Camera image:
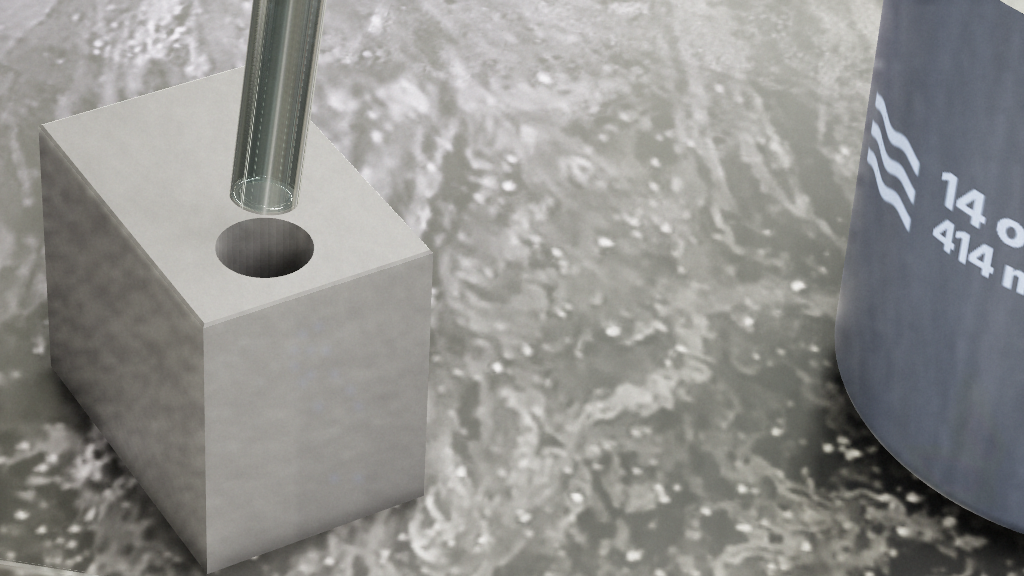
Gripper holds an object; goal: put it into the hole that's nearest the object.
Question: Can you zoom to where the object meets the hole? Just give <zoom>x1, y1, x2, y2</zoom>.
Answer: <zoom>120, 0, 540, 420</zoom>
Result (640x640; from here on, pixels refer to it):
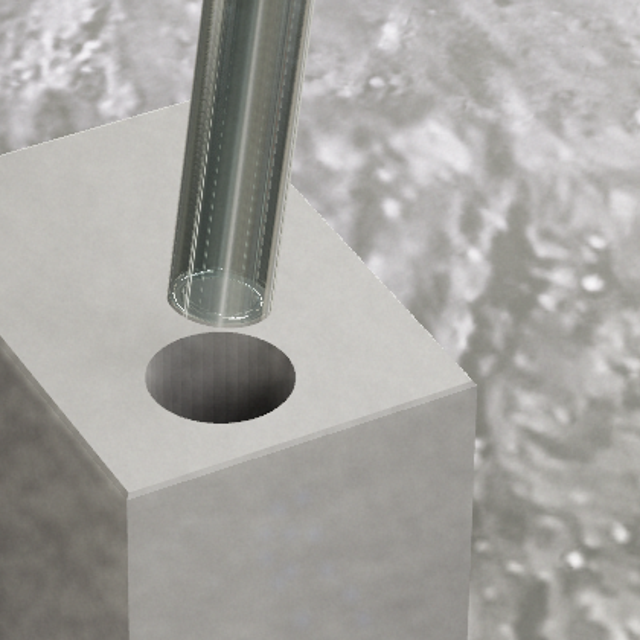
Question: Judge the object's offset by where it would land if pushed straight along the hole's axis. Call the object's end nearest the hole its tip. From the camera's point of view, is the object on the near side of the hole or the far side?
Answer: The far side.
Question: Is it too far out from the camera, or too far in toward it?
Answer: Too far out from the camera, 3.8 mm.
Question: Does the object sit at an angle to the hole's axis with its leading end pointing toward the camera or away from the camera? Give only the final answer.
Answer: toward
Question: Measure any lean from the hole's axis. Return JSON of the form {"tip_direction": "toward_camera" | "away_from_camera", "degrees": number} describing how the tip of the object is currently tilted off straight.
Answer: {"tip_direction": "toward_camera", "degrees": 5}
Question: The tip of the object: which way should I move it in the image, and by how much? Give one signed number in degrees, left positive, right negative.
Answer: -6°
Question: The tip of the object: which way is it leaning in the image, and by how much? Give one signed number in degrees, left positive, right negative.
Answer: 6°
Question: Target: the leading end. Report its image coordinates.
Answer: (219,299)
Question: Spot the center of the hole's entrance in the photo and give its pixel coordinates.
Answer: (220,377)
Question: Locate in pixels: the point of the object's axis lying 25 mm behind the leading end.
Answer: (249,69)
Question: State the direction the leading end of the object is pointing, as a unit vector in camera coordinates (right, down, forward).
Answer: [-0.15, 0.83, 0.53]
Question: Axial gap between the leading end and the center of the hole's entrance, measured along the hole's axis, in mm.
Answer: 6.4 mm
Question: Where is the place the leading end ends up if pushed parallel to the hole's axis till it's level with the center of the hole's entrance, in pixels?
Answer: (219,353)
